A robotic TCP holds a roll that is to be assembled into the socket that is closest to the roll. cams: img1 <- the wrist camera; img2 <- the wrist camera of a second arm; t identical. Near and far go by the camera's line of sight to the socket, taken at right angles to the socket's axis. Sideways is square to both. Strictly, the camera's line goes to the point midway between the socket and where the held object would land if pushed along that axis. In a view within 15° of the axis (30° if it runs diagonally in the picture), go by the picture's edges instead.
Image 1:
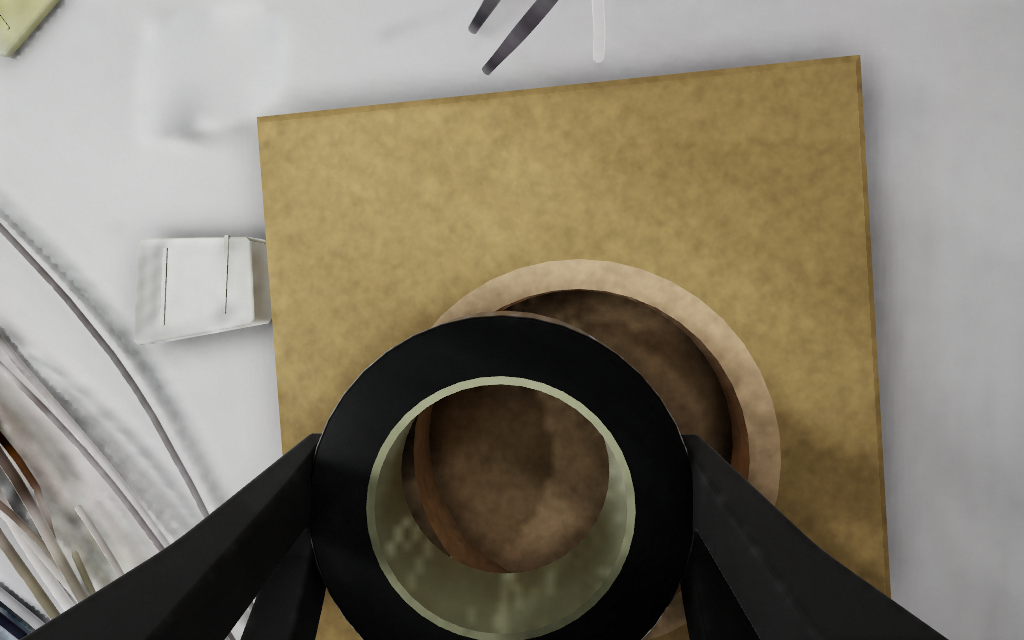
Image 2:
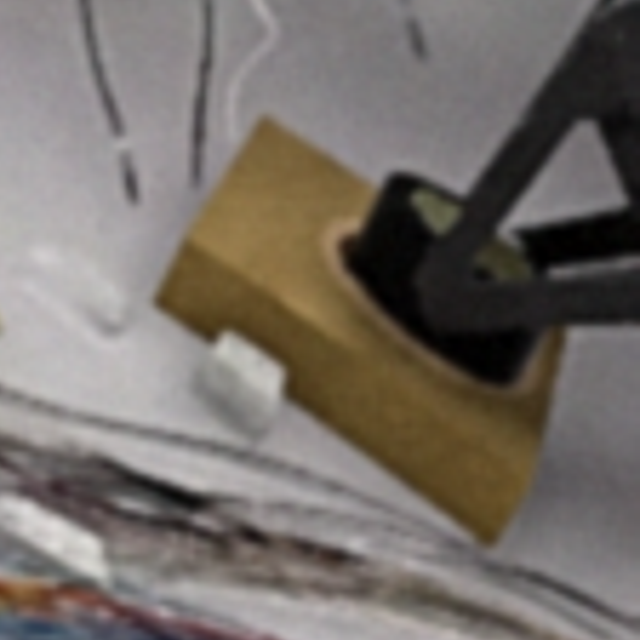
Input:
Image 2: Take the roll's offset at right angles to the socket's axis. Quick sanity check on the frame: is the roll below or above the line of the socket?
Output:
Below
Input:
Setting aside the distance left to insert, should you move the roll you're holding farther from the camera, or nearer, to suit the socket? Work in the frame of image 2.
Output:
Farther
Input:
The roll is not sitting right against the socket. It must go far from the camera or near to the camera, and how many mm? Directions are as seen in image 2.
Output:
Far from the camera, by 12.9 mm.
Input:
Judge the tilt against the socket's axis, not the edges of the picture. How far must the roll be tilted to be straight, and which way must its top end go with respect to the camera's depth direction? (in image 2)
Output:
5 degrees, top end toward the camera
